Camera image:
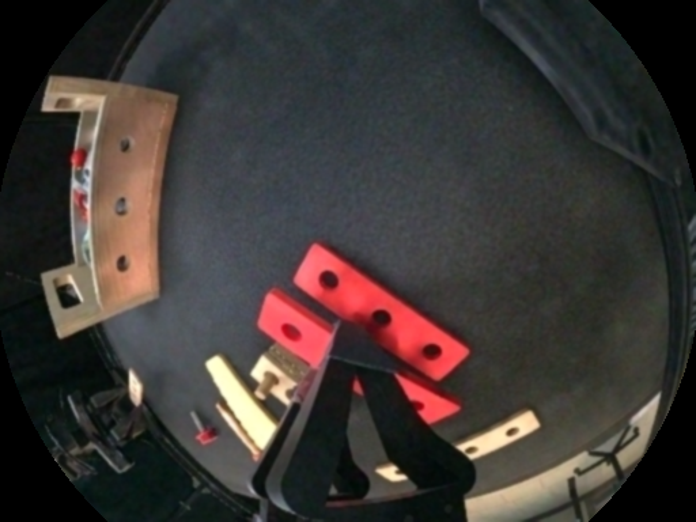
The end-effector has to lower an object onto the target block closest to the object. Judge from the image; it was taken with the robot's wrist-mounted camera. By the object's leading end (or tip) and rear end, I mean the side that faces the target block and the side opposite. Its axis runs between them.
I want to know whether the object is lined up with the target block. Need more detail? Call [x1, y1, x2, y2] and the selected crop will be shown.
[240, 180, 540, 480]
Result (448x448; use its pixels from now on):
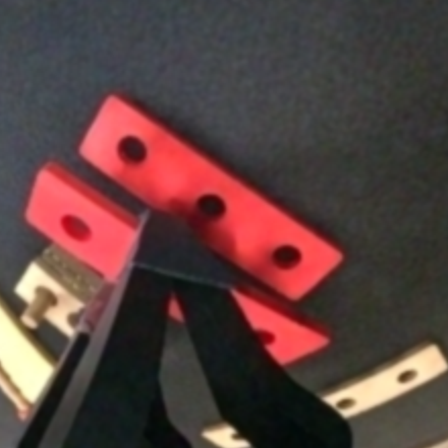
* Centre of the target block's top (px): (210, 207)
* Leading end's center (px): (180, 276)
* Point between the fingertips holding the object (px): (131, 243)
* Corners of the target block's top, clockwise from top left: (109, 91), (346, 255), (295, 303), (76, 153)
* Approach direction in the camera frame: [0.30, -0.22, 0.93]
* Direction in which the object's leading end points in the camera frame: [0.34, -0.43, 0.83]
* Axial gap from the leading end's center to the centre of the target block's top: 27.0 mm
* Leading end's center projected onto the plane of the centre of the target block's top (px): (197, 236)
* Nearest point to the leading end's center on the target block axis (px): (194, 245)
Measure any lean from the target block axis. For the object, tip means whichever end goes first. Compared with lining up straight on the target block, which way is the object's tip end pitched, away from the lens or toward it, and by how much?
Toward the lens, 13°
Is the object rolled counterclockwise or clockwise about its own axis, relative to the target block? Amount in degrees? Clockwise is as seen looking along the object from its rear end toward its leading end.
0°
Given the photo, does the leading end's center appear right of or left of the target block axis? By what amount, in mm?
Left, 0.3 mm
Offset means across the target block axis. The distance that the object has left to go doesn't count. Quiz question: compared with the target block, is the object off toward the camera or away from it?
Away from it
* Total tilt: 13°
